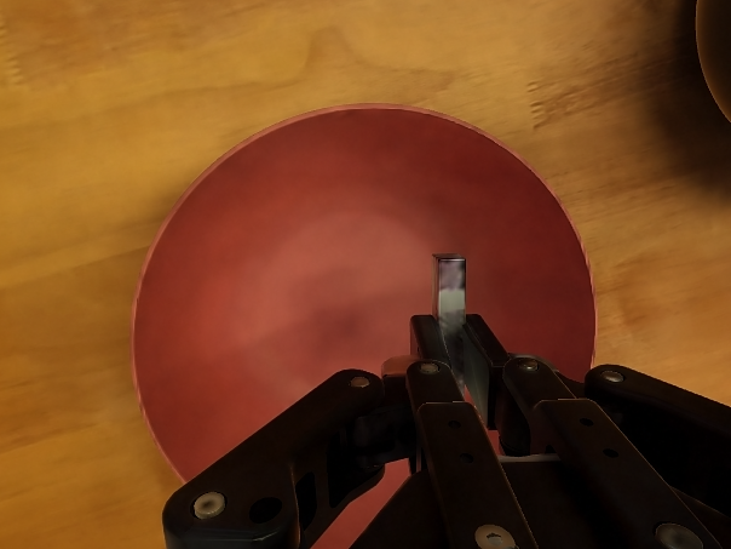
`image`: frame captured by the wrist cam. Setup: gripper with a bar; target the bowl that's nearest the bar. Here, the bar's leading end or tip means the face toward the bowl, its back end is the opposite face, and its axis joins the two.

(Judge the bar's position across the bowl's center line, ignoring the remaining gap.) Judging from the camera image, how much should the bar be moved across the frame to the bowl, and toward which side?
24.4 mm toward the left
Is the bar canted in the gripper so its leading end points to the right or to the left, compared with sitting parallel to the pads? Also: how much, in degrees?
Left, 2°
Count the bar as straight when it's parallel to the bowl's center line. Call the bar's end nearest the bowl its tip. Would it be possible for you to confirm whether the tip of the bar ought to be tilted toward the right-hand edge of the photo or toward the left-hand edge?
It ought to be tilted toward the left-hand edge.
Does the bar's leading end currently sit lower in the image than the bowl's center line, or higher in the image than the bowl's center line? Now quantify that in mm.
Higher, 6.9 mm
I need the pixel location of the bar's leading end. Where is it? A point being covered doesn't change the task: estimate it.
[444, 332]
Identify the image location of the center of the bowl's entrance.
[374, 349]
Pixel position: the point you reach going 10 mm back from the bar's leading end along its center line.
[451, 341]
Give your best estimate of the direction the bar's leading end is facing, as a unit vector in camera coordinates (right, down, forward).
[-0.02, -0.15, 0.99]
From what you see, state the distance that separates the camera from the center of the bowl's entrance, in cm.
17.4 cm
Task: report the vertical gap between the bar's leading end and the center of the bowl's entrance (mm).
3.2 mm
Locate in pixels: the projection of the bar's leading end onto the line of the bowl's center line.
[376, 353]
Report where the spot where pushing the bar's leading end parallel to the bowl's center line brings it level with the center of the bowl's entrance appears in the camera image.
[441, 329]
